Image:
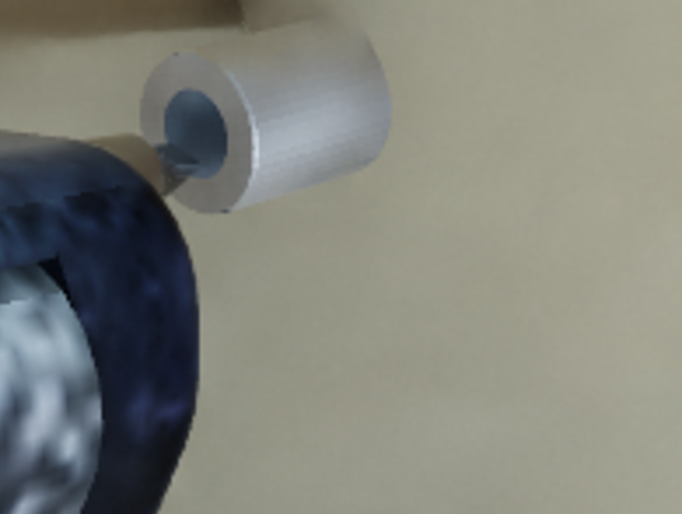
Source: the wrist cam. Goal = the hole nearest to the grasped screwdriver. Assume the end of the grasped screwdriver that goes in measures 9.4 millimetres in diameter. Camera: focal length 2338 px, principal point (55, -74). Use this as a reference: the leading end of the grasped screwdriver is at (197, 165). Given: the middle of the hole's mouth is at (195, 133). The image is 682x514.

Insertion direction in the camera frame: [0.76, -0.14, 0.63]
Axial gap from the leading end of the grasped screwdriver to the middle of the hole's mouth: 2 mm
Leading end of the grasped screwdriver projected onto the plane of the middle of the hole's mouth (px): (211, 161)
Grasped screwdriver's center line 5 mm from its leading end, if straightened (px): (164, 174)
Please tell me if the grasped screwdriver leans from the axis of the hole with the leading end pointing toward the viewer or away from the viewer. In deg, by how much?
Away, 9°
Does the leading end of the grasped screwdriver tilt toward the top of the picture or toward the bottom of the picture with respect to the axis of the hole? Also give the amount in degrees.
Down, 4°
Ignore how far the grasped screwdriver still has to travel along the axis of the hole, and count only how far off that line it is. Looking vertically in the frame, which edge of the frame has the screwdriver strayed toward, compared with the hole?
The bottom edge
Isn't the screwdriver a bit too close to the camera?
Yes
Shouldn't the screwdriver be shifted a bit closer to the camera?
No
